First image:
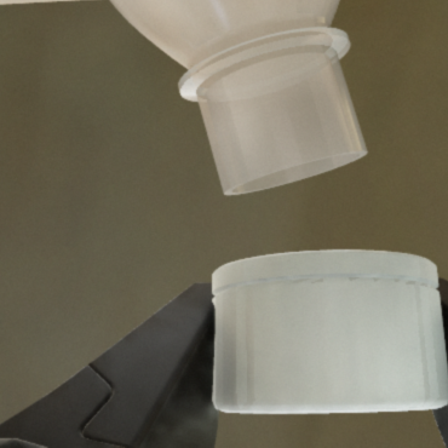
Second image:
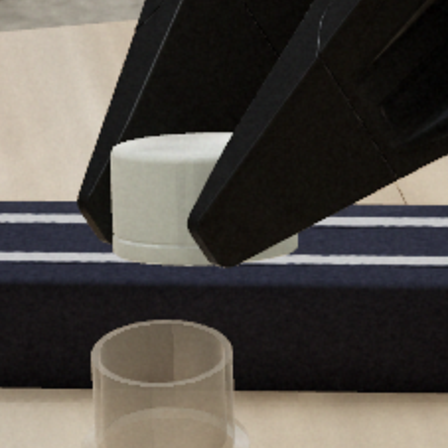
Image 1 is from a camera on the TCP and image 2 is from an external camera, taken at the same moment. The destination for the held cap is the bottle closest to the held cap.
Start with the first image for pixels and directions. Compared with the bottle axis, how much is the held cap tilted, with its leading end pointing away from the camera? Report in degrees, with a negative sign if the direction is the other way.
12

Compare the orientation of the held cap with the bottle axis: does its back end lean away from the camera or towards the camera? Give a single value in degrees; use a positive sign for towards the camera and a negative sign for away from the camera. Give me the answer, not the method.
12

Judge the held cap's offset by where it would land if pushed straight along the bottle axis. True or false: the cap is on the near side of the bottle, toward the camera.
True

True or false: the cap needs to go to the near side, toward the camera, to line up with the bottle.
False

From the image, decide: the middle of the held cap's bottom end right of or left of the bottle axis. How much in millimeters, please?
0 mm
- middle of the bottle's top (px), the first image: (295, 174)
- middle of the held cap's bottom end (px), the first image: (322, 270)
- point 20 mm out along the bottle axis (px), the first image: (329, 292)
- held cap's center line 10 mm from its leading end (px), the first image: (326, 341)
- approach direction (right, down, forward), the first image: [-0.27, -0.95, 0.15]
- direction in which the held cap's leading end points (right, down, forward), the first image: [-0.02, -0.94, 0.33]
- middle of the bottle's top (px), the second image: (161, 352)
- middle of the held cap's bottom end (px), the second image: (205, 250)
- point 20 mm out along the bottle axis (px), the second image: (157, 250)
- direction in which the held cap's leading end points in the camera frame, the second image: [0.03, 0.99, 0.16]
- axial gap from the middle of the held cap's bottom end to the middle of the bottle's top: 16 mm
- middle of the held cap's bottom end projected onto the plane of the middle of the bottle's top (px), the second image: (208, 331)
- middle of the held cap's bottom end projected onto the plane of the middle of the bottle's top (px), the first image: (292, 166)

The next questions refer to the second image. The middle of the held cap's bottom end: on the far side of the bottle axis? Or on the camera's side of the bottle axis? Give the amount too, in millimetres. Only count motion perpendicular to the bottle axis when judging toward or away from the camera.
7 mm to the far side

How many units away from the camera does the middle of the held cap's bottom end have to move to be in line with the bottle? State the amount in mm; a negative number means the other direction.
-7
